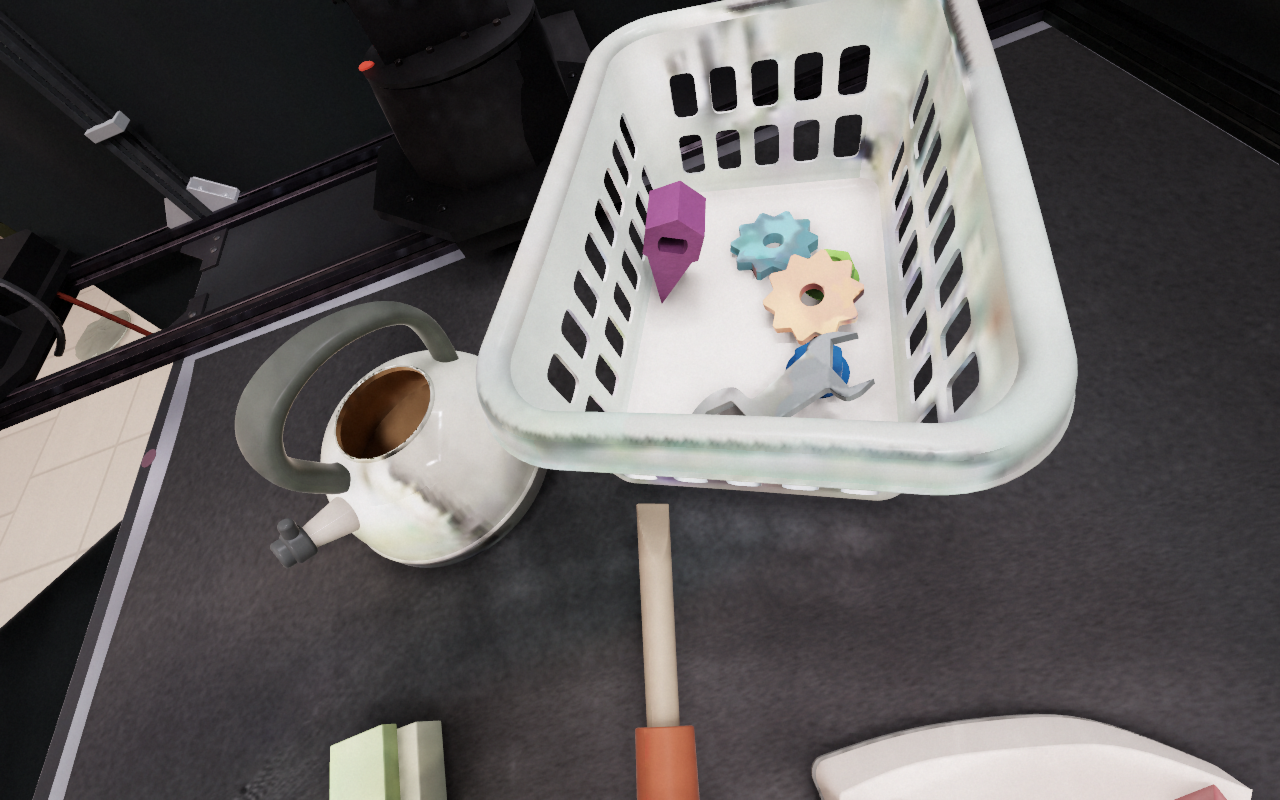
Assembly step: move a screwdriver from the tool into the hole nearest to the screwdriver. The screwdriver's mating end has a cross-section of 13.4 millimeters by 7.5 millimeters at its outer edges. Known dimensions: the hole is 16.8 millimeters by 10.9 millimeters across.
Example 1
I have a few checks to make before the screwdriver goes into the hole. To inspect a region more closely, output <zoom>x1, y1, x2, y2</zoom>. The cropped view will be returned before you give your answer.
<zoom>370, 170, 990, 790</zoom>
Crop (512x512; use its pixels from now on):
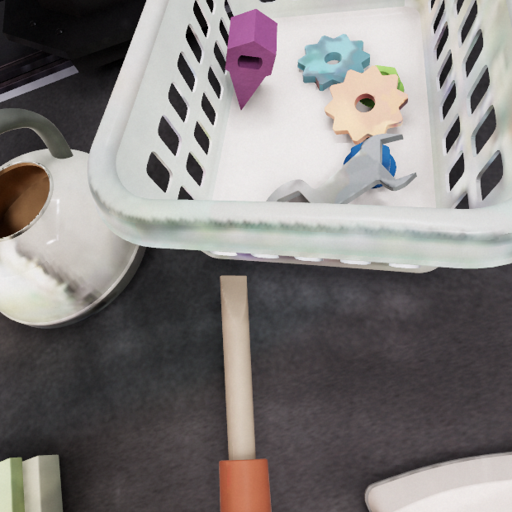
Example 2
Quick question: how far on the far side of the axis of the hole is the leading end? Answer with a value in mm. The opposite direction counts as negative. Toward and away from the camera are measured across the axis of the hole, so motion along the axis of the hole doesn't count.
-2.0
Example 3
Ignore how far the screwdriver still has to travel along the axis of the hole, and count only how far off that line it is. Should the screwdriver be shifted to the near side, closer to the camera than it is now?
No
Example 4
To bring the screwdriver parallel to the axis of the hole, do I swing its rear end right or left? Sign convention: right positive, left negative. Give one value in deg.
-6.8
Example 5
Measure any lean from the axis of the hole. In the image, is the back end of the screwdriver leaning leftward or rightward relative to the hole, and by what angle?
Rightward, 6.8°
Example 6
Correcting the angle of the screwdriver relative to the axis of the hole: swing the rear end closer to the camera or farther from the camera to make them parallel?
farther
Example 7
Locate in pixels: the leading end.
[233, 276]
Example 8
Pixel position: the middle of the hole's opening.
[249, 62]
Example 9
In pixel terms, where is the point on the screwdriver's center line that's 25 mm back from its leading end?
[235, 327]
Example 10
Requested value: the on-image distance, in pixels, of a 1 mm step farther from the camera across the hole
1.1
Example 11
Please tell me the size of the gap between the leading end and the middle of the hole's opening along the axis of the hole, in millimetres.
149.7
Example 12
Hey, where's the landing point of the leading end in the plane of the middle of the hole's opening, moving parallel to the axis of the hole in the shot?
[249, 60]
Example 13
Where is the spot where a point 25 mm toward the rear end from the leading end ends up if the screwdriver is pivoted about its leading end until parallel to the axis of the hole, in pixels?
[229, 327]
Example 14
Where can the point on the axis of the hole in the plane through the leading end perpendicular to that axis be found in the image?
[234, 277]
